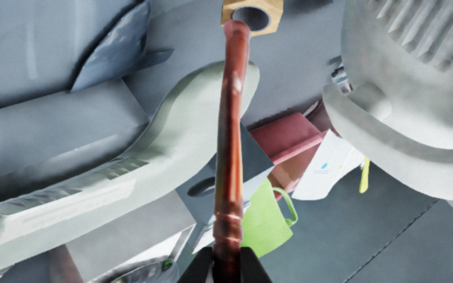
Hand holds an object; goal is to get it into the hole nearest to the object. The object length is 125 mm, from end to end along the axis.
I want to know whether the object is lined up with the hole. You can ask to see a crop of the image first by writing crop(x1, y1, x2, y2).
crop(150, 0, 310, 160)
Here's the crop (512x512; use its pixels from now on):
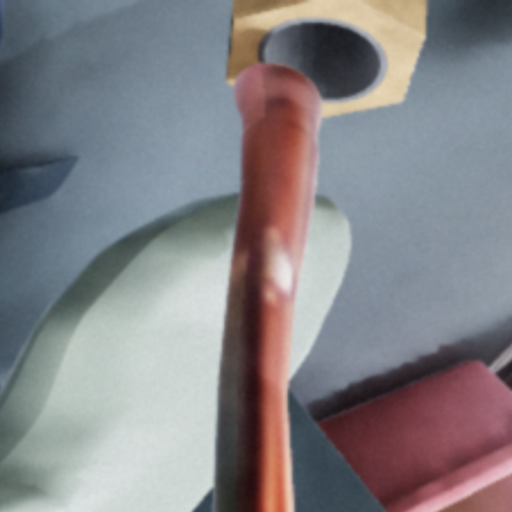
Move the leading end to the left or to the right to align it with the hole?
right
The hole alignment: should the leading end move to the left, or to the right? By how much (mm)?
right, 4.8 mm
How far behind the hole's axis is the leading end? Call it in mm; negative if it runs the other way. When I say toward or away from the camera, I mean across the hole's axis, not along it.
0.2
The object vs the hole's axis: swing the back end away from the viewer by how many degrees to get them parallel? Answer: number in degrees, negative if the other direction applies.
5
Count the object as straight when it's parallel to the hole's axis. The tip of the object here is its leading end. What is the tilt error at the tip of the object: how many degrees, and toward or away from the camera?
5° away from the camera
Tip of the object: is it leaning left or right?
Left.
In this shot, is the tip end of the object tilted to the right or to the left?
It's tilted to the left.
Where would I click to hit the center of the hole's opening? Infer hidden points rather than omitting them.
(321, 62)
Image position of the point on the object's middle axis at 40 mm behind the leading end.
(263, 408)
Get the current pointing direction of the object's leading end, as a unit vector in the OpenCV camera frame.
[0.05, -0.93, 0.37]
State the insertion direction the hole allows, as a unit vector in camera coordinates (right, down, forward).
[0.08, -0.95, 0.29]
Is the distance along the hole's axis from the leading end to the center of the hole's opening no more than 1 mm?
no
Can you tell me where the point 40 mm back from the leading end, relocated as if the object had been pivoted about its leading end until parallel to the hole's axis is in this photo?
(251, 419)
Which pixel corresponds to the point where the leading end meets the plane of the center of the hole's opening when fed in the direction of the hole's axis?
(279, 61)
